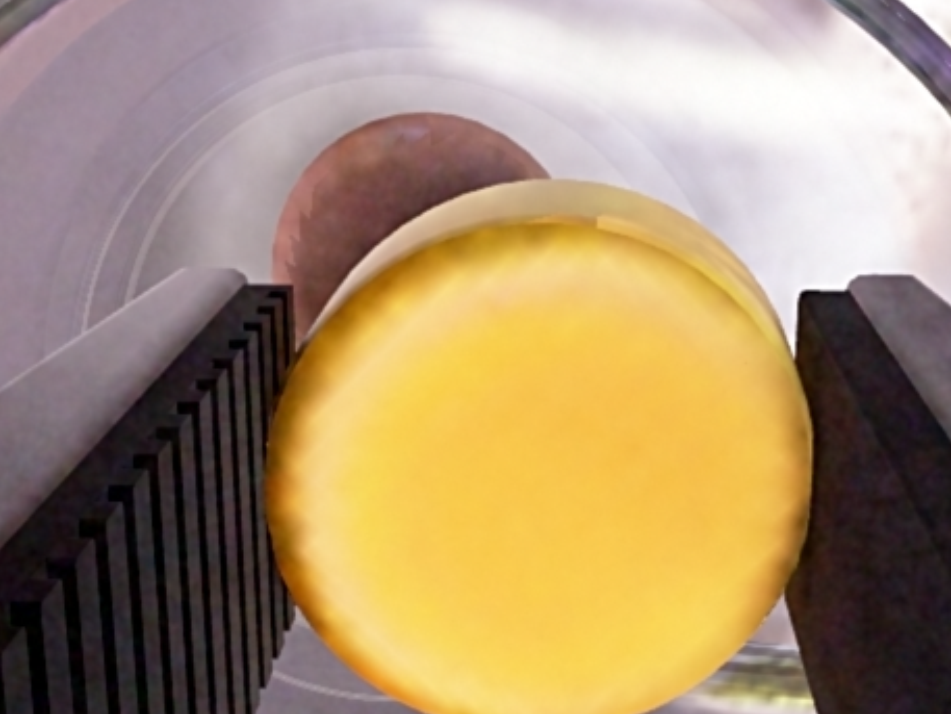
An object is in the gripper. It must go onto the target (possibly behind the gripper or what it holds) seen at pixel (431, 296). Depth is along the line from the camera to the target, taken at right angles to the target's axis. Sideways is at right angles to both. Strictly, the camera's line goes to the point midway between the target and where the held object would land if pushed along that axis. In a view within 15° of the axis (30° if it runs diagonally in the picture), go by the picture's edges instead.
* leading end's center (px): (543, 422)
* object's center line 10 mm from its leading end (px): (542, 475)
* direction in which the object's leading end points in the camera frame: [0.01, -0.34, 0.94]
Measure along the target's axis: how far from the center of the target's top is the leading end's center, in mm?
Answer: Hard to tell from nearly end-on: about 11 to 25 mm. A side view would settle it.
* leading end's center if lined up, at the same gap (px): (461, 382)
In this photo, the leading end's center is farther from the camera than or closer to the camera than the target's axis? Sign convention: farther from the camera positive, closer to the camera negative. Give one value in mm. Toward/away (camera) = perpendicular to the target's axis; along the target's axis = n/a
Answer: 5
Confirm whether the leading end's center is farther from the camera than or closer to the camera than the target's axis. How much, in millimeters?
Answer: farther, 5 mm
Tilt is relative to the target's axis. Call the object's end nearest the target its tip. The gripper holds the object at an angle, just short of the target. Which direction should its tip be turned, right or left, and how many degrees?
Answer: Left, 8 degrees
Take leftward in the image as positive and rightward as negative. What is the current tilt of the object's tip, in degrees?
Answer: -8°
